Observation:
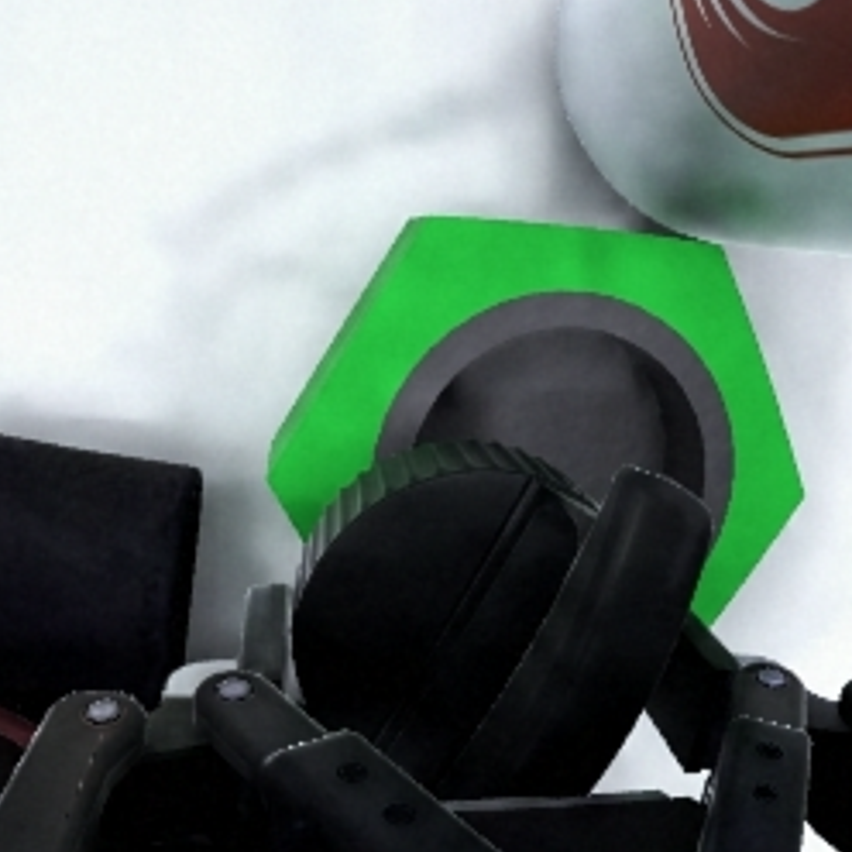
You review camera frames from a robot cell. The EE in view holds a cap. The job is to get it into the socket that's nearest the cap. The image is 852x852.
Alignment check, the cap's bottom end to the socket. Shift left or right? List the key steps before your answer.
Leading end at (455, 593), socket at (563, 486)
Gap along the axis ≈ 10.4 mm
Pushed straight in, it lands at (447, 574)
Its miss has a component of 108.5 px left
Scale that way ≈ 4.36 px/mm
Offset = 108.5 / 4.36 = 24.9 mm
So: Right
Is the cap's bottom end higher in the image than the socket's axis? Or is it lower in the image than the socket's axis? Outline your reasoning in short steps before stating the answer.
Leading end at (455, 593), socket at (563, 486)
Gap along the axis ≈ 10.4 mm
Pushed straight in, it lands at (447, 574)
Its miss has a component of 89.1 px down in the image
Scale that way ≈ 4.28 px/mm
Offset = 89.1 / 4.28 = 20.8 mm
So: Lower
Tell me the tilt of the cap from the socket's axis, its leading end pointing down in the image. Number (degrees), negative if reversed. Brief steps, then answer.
Leading end at (455, 593)
50 mm back along its center line: (506, 727)
If it were straight, that would be at (507, 723)
The difference has a component of 4.2 px down in the image
At about 5.28 px/mm, that's 4.2 / 5.28 = 0.8 mm
Its rear end leans asin(0.8 / 50) = 1° that way, so its leading end points up in the image
So: -1
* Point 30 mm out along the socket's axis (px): (609, 534)
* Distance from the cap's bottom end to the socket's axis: 32.5 mm
